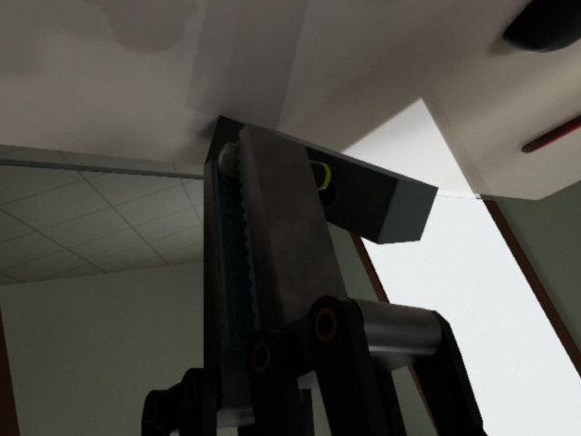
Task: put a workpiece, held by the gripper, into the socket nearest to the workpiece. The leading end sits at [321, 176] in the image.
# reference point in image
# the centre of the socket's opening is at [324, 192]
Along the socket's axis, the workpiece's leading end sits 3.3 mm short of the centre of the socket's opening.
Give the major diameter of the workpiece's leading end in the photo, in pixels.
27
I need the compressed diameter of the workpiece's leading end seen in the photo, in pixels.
19
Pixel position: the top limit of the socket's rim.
[325, 178]
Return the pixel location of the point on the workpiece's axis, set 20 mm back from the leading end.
[282, 169]
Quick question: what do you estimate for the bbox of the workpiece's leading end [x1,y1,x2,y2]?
[311, 163, 331, 190]
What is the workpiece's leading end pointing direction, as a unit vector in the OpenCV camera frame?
[0.69, 0.13, 0.72]
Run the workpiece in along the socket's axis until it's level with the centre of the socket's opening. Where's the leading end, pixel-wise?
[326, 177]
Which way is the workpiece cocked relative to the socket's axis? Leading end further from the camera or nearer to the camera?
nearer
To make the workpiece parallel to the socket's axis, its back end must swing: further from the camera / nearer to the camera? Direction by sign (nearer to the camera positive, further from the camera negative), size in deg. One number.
12
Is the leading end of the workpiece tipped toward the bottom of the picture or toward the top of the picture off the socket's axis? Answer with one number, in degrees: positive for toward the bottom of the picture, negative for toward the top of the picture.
1
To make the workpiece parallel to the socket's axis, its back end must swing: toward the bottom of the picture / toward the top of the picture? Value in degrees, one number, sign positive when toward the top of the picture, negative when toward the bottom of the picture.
-1
